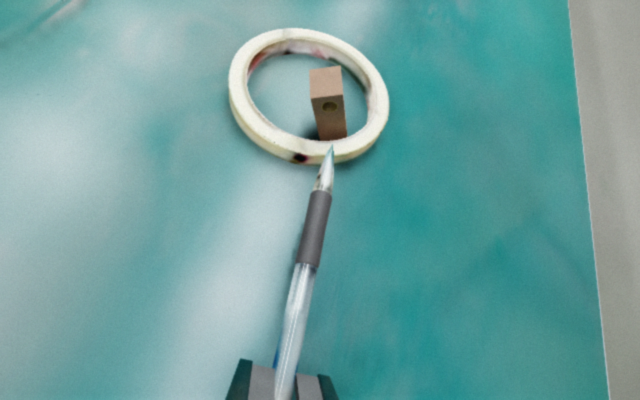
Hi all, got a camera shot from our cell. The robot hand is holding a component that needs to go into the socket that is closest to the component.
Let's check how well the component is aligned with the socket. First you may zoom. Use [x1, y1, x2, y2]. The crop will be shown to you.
[290, 80, 420, 210]
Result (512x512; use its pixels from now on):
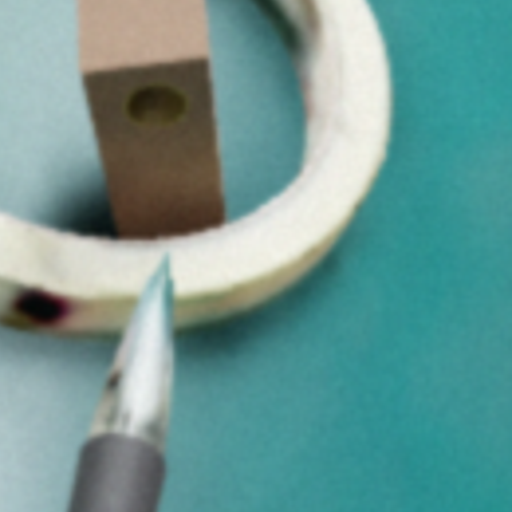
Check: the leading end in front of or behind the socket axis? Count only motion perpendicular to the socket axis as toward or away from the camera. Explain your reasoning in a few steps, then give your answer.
Leading end at x=166, y=253, socket at x=156, y=106
Gap along the axis ≈ 23.8 mm
Pushed straight in, it lands at x=156, y=91
Its miss has a component of 14.4 px toward the viewer
Scale that way ≈ 5.47 px/mm
Offset = 14.4 / 5.47 = 2.6 mm
Final answer: In front
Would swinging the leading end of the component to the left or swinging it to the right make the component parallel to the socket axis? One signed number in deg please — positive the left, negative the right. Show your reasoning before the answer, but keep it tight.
Leading end at x=166, y=253
20 mm back along its center line: x=135, y=403
If it were straight, that would be at x=177, y=406
The difference has a component of 41.5 px to the left
At about 9.19 px/mm, that's 41.5 / 9.19 = 4.5 mm
Its rear end leans asin(4.5 / 20) = 13° that way, so its leading end points to the right
Final answer: 13
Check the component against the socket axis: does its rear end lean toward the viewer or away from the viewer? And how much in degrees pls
1° toward
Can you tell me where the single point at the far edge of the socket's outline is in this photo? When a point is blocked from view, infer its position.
x=157, y=125
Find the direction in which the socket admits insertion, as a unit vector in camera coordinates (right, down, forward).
[-0.04, -0.91, 0.42]
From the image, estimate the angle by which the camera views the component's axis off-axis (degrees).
55
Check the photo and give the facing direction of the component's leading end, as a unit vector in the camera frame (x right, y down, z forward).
[0.19, -0.89, 0.42]
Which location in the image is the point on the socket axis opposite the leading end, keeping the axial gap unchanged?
x=166, y=266
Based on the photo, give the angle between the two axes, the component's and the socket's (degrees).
13
